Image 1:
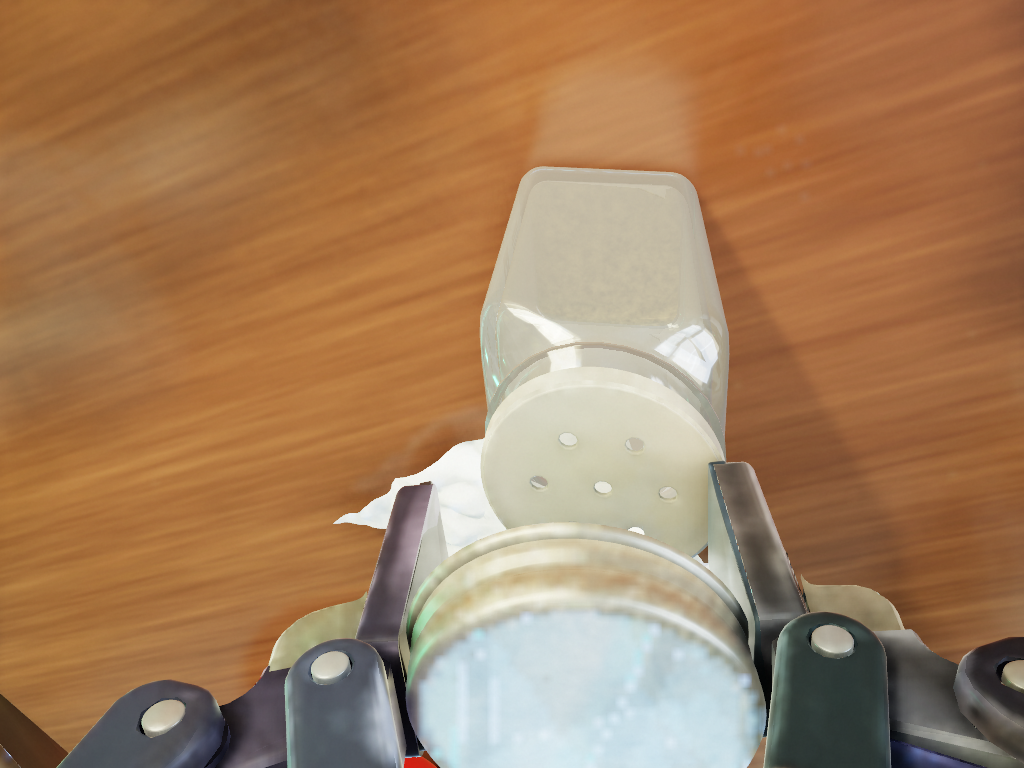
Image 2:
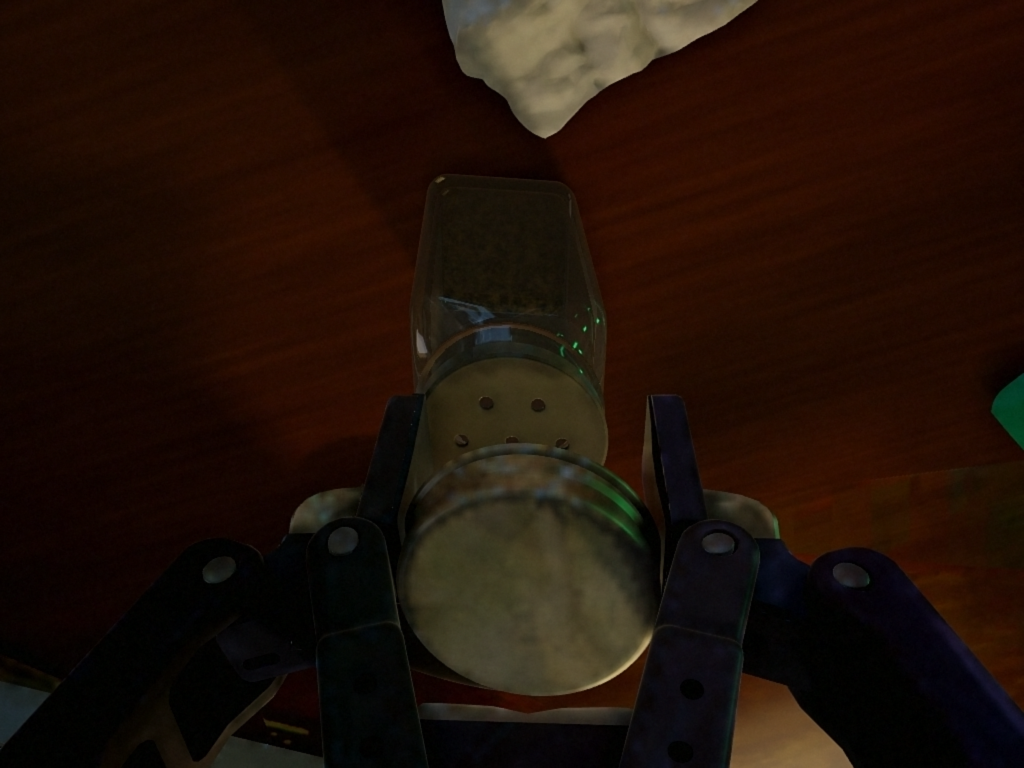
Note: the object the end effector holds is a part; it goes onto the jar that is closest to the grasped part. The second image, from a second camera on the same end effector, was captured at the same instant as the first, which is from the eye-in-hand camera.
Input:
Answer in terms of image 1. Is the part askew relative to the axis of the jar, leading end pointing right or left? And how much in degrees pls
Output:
left, 5°
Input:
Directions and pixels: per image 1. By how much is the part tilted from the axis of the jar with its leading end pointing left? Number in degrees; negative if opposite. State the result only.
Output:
5
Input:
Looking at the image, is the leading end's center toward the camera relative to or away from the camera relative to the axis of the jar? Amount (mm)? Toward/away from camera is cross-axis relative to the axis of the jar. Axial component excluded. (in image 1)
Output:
0 mm
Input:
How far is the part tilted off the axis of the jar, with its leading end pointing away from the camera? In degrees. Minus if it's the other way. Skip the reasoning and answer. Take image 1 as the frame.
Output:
-1
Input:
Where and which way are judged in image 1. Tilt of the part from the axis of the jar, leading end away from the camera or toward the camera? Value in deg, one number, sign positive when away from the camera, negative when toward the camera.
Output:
-1
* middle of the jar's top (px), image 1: (604, 488)
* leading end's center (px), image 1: (579, 649)
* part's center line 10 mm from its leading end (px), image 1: (582, 714)
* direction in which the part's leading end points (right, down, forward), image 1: [0.03, -0.56, 0.83]
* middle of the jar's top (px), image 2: (511, 444)
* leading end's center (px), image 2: (532, 553)
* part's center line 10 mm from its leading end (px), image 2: (531, 592)
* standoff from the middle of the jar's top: 34 mm
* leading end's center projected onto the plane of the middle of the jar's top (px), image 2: (520, 445)
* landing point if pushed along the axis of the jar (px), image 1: (591, 486)
